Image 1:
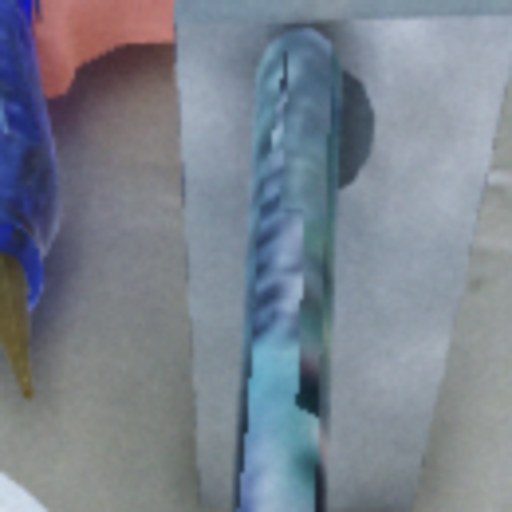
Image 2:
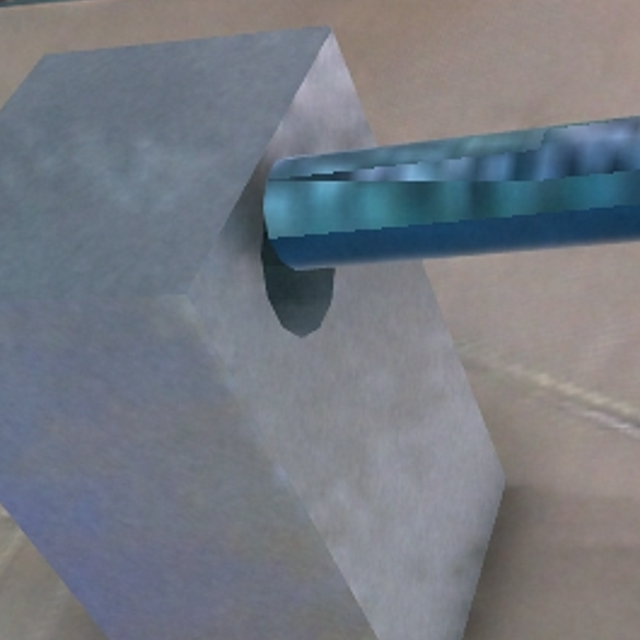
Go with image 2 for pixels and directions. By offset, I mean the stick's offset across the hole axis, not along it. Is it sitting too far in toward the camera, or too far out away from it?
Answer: Too far in toward the camera
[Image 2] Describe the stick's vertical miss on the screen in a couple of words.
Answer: Too far up
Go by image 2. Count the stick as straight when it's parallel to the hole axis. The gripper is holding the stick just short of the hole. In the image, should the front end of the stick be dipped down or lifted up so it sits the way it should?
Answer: up
